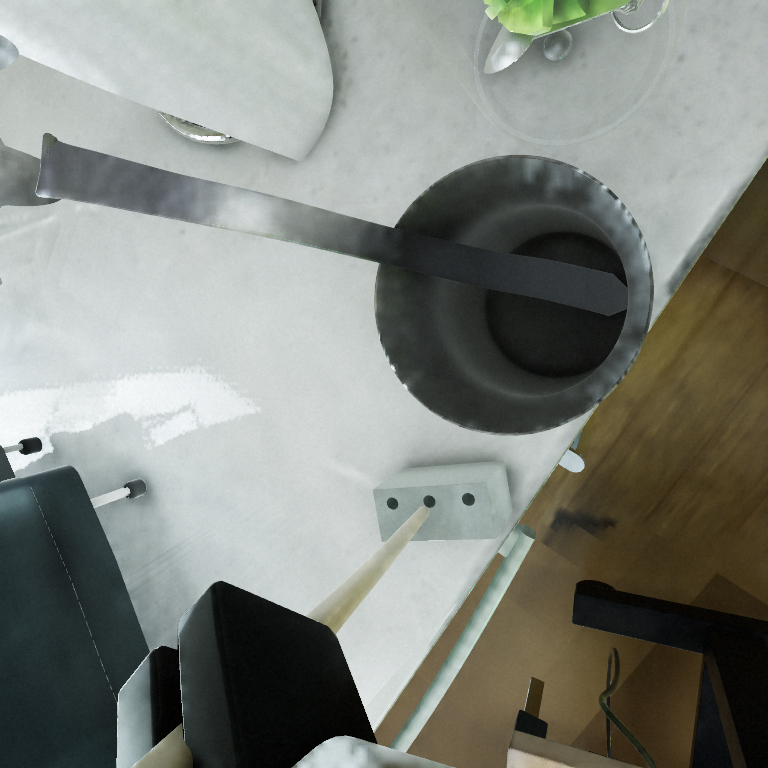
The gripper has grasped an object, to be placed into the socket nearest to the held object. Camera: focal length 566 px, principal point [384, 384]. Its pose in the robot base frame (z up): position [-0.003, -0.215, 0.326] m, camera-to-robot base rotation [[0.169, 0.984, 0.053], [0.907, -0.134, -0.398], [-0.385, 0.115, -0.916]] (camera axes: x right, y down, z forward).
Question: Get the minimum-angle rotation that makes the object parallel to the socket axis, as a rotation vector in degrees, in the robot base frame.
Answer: [14, 11, 0]
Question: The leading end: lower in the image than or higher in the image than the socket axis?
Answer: higher
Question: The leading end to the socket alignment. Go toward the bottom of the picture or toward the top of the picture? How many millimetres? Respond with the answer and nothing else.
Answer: 1.7 mm down
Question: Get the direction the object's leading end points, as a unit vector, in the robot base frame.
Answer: [0.19, -0.25, -0.95]
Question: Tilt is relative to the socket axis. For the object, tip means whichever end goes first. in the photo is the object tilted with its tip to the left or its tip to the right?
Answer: left
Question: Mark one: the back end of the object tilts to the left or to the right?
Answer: right
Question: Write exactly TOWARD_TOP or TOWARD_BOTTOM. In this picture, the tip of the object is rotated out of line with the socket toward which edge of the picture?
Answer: TOWARD_BOTTOM
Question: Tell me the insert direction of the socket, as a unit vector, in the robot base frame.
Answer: [0.00, 0.00, -1.00]
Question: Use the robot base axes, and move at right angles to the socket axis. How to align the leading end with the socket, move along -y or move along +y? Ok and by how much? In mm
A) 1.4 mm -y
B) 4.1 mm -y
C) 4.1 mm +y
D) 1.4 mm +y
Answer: B
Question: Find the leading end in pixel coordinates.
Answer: [424, 511]
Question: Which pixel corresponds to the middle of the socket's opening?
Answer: [429, 501]
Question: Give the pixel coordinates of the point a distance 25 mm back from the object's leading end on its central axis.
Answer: [418, 517]
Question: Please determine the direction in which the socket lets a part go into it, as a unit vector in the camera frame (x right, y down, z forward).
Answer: [0.39, -0.12, 0.92]
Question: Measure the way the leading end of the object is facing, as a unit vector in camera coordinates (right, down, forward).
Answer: [0.17, 0.11, 0.98]
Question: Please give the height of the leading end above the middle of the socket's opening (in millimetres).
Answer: 20.3
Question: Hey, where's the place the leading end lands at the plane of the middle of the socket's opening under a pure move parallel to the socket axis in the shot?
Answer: [436, 499]
